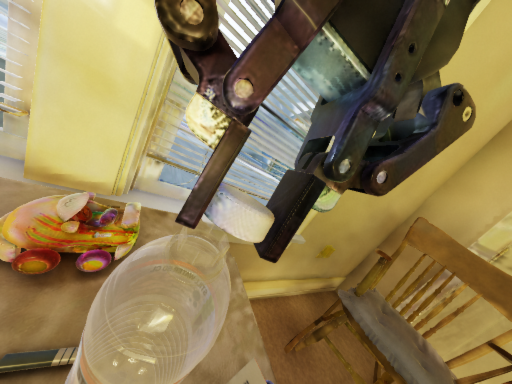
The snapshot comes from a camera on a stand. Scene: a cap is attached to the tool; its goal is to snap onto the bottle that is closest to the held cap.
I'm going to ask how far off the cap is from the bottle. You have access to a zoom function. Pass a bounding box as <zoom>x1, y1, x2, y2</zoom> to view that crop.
<zoom>140, 160, 320, 340</zoom>
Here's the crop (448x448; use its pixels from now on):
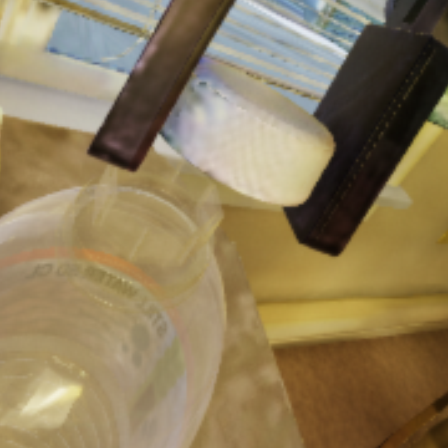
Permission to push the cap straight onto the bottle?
No. Tilt the cap's rear end 11° toward the viewer, pivoting on its bottom. Shift the cap 6.1 mm to the left and 5.8 mm away from the viewer. Then push it straight on.
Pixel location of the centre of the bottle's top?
(168, 189)
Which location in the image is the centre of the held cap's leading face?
(232, 150)
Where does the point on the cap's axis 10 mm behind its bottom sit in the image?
(262, 100)
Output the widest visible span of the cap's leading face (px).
178 px
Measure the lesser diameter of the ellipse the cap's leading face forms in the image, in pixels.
56 px
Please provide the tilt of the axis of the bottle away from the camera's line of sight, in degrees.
53°
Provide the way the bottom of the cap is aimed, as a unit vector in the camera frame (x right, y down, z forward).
[-0.51, 0.86, 0.08]
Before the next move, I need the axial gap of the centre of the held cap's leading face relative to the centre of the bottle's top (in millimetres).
17.1 mm
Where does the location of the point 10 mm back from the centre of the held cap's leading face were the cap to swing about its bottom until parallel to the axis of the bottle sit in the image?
(261, 103)
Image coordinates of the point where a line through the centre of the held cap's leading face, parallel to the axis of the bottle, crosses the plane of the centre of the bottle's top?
(186, 223)
